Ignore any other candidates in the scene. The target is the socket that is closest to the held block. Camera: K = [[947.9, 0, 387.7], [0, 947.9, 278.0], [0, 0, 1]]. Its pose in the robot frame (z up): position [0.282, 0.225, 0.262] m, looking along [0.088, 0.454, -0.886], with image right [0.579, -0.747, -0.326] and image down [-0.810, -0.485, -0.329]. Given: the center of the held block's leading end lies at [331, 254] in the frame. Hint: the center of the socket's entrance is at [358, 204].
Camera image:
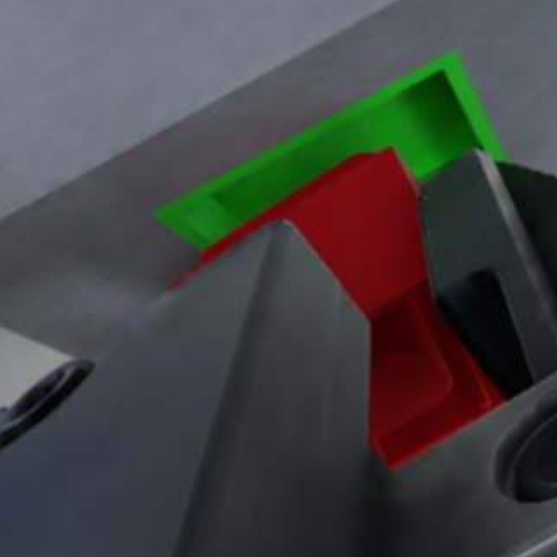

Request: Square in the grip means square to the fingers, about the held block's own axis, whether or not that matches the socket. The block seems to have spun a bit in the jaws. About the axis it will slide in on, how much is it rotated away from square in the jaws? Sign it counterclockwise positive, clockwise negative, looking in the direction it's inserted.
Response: -3°

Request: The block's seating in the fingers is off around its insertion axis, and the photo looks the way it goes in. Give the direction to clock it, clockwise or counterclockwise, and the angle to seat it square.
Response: counterclockwise, 3°

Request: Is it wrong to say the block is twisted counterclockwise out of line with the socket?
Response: No

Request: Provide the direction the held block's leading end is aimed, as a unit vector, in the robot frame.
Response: [0.46, 0.86, -0.21]

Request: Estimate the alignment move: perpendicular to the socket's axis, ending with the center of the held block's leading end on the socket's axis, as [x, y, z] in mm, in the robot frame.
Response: [4.5, -2.7, -3.3]

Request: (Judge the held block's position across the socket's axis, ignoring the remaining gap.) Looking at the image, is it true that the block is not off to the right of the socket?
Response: Yes

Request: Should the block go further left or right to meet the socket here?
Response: right

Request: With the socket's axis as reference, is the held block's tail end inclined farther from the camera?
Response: no

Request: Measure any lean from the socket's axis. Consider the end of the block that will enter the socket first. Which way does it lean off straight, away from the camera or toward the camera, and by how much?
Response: Away from the camera, 13°

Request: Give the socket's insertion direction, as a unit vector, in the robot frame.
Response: [0.51, 0.86, 0.00]

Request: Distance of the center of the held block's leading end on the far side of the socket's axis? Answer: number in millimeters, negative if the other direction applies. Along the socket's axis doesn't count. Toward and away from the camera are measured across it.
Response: -2.2

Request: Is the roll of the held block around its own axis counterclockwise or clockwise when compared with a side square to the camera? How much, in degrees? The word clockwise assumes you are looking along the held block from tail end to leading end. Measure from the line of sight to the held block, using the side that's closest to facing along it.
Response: counterclockwise, 16°
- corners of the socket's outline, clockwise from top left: [174, 213], [443, 68], [508, 198], [295, 306]
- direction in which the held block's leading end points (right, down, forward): [-0.31, -0.72, 0.62]
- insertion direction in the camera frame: [-0.35, -0.83, 0.44]
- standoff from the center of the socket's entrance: 6.7 mm
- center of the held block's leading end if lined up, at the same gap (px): [375, 245]
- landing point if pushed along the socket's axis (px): [315, 213]
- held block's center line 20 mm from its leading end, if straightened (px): [385, 391]
